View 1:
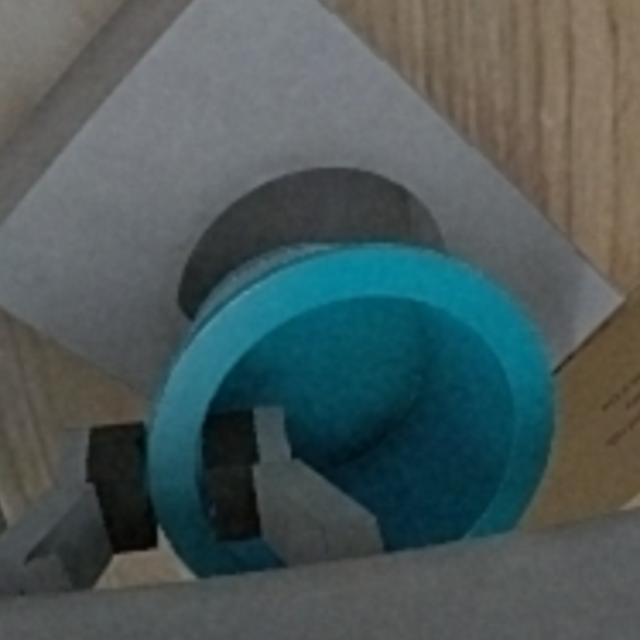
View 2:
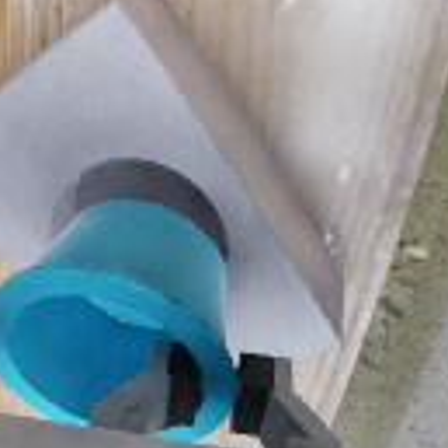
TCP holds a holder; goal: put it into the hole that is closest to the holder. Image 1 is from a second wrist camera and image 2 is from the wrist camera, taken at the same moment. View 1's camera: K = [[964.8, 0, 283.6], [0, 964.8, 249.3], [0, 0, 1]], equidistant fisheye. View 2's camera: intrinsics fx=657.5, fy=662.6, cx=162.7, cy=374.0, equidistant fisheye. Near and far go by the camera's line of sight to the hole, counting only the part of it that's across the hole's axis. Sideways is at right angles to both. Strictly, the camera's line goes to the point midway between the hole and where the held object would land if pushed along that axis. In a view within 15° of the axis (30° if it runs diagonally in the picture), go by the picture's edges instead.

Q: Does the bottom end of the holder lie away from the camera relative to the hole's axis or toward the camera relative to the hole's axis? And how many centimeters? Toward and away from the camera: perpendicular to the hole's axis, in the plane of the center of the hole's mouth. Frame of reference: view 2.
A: 0.63 cm toward
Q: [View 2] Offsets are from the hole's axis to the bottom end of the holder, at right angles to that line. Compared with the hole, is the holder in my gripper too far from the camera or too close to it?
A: It's too close to the camera.
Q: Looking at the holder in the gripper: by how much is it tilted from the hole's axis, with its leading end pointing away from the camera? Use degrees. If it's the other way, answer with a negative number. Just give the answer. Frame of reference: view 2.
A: -12
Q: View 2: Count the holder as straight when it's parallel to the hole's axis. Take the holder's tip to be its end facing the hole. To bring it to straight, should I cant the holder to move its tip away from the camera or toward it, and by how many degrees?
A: Tip away from the camera, 12°
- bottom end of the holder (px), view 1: (308, 364)
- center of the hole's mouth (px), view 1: (317, 296)
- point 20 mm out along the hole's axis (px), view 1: (341, 344)
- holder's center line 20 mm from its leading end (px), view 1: (331, 402)
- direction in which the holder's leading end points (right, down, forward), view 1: [-0.20, -0.26, 0.94]
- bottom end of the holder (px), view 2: (142, 268)
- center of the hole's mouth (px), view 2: (136, 246)
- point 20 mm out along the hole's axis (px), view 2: (119, 274)
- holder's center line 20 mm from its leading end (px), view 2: (125, 313)
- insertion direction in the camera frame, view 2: [0.24, -0.61, 0.75]
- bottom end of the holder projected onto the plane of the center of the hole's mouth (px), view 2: (158, 240)
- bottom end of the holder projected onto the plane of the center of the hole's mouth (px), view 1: (286, 316)
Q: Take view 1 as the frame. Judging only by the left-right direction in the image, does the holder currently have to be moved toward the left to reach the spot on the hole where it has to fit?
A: No
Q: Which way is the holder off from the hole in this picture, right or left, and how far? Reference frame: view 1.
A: Left, 8.3 mm
